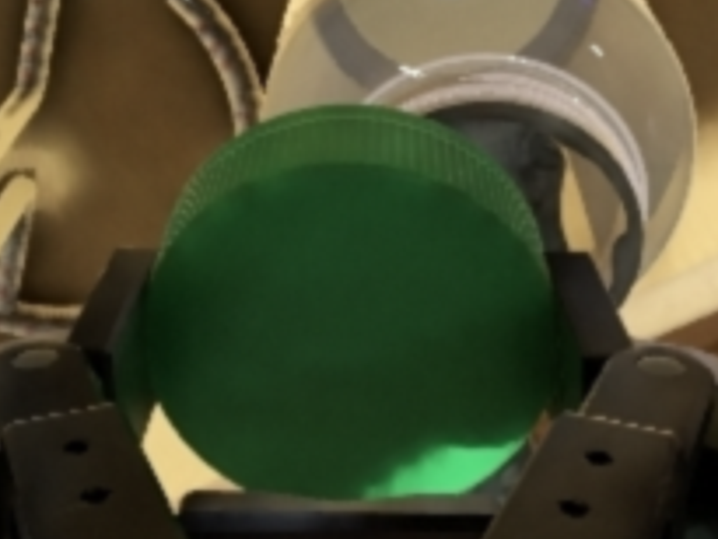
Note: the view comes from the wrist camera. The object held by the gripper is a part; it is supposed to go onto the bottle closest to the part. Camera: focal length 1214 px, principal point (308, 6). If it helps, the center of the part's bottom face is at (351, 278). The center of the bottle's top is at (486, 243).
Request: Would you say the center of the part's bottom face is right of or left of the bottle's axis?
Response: left

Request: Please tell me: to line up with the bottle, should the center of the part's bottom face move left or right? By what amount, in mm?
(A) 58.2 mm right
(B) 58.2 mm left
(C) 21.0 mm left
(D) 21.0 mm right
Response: D

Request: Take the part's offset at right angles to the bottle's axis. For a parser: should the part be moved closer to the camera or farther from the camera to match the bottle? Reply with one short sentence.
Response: It should be moved closer to the camera.

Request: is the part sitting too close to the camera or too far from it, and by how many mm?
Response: too far from the camera, 2.1 mm

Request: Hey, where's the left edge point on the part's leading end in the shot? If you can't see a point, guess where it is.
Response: (162, 281)

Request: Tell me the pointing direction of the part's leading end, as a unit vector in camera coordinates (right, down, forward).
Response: [0.06, -0.33, 0.94]

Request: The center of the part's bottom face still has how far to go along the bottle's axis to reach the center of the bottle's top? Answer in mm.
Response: 6.4 mm

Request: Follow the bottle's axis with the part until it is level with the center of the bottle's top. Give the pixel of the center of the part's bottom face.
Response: (353, 256)
